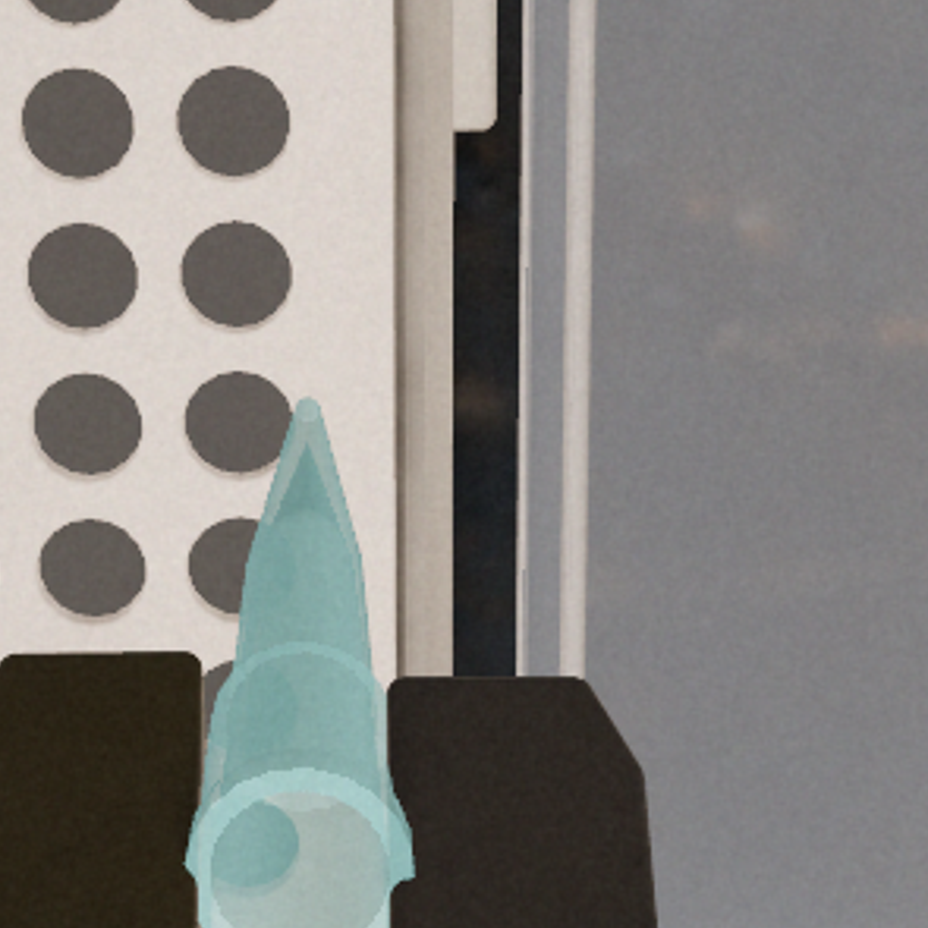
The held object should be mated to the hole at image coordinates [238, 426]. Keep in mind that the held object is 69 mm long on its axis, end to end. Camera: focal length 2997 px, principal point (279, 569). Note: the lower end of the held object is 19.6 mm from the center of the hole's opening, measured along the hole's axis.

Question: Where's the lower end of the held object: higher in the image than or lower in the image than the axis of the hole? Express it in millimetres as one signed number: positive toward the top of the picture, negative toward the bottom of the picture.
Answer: 6.1
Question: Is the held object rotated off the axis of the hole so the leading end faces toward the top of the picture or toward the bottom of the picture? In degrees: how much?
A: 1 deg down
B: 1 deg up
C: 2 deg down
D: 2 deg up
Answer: D
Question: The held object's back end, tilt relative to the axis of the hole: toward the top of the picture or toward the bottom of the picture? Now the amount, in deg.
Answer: down, 2 deg
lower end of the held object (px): (307, 409)
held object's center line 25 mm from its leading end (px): (305, 532)
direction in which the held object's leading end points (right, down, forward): [0.01, -0.32, 0.95]
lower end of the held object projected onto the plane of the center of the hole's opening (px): (307, 341)
